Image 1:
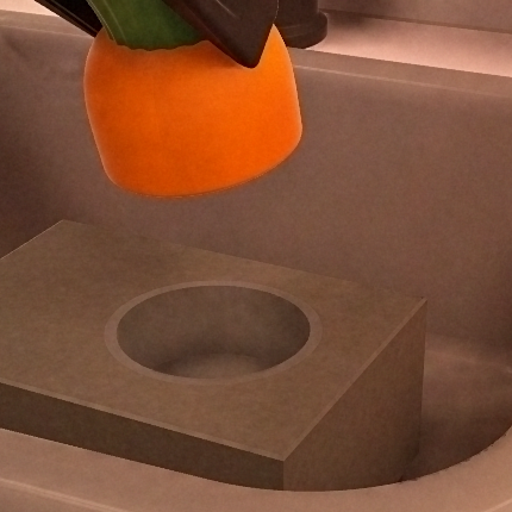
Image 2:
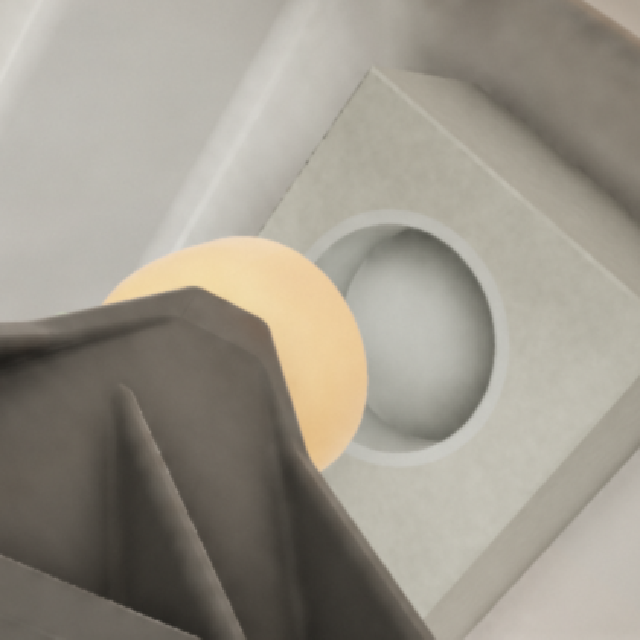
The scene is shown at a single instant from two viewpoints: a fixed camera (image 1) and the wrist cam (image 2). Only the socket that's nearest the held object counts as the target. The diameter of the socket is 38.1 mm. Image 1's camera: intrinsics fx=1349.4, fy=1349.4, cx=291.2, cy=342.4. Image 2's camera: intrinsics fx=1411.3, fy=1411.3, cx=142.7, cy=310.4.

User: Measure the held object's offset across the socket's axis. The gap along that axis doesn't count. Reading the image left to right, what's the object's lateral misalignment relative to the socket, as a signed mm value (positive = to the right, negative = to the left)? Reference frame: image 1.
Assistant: -0.9 mm
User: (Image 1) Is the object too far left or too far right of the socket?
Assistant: left
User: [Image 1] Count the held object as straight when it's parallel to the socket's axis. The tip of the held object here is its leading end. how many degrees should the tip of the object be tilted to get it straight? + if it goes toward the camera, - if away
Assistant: +7°
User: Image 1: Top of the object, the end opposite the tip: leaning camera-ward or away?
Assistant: Camera-ward
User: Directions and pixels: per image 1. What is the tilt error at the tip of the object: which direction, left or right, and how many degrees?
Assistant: Right, 10°
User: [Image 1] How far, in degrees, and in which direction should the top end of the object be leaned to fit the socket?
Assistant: 10° to the right
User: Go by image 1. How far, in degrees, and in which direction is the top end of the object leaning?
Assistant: 10° to the left
